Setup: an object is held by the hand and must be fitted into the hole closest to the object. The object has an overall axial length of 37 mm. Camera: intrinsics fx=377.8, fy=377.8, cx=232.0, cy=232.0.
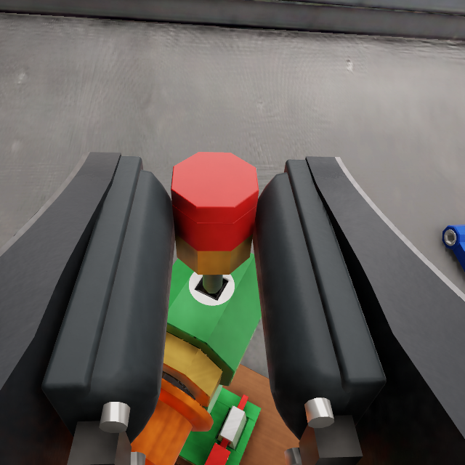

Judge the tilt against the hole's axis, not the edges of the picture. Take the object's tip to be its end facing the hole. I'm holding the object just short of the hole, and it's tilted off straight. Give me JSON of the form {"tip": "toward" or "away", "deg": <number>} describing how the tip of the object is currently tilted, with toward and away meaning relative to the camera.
{"tip": "toward", "deg": 4}
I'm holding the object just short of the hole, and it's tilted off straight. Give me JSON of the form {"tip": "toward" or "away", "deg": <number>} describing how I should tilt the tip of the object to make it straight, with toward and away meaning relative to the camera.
{"tip": "away", "deg": 4}
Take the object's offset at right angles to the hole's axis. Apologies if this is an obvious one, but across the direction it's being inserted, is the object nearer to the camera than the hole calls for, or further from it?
nearer
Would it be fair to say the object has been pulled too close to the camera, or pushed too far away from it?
pulled
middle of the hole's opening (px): (211, 284)
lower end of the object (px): (212, 288)
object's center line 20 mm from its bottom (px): (213, 237)
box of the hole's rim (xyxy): [195, 271, 227, 299]
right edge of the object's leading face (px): (221, 289)
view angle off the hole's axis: 30°
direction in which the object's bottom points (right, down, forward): [-0.05, 0.67, 0.74]
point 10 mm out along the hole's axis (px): (214, 265)
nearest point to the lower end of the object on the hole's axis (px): (213, 270)
